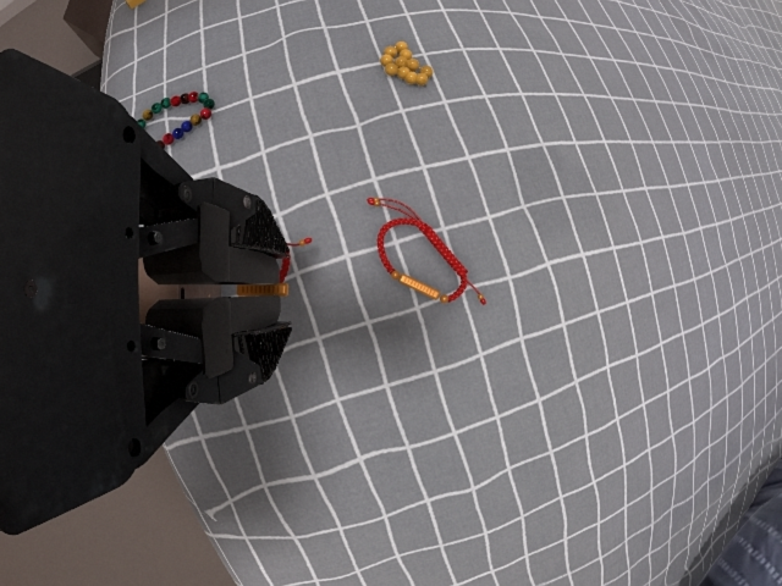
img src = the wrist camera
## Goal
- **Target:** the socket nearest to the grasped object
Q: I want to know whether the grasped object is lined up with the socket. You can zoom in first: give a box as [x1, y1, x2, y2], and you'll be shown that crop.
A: [160, 210, 310, 360]
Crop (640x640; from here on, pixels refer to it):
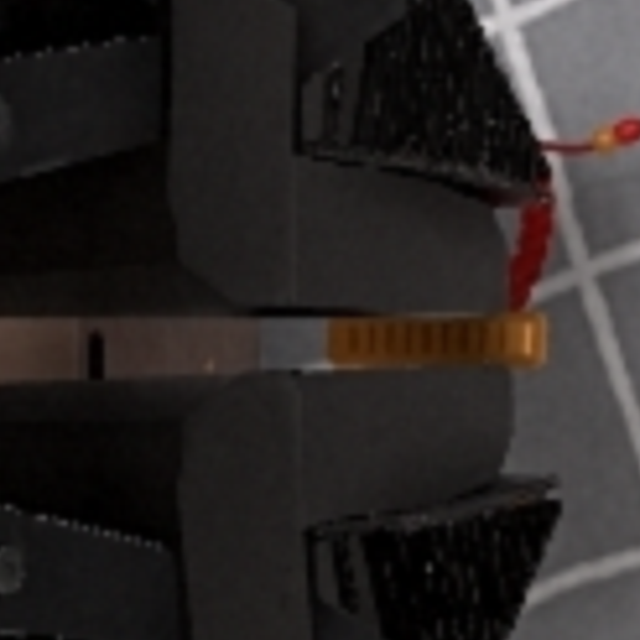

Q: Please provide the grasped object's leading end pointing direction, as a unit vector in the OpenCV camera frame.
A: [-1.00, 0.00, 0.07]

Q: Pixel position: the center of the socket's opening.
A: (96, 361)

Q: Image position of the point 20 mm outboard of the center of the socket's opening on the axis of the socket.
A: (230, 361)

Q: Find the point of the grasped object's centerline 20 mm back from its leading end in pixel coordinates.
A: (468, 339)

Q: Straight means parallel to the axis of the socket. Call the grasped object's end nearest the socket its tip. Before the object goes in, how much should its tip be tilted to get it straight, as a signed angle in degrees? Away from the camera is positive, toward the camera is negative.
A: -11°

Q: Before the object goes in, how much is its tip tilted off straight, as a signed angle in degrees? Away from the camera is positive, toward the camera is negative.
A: +11°

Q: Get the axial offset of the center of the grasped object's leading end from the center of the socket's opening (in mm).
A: 34.0

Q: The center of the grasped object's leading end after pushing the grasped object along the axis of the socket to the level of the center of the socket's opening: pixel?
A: (95, 341)

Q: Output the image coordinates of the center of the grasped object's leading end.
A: (329, 340)
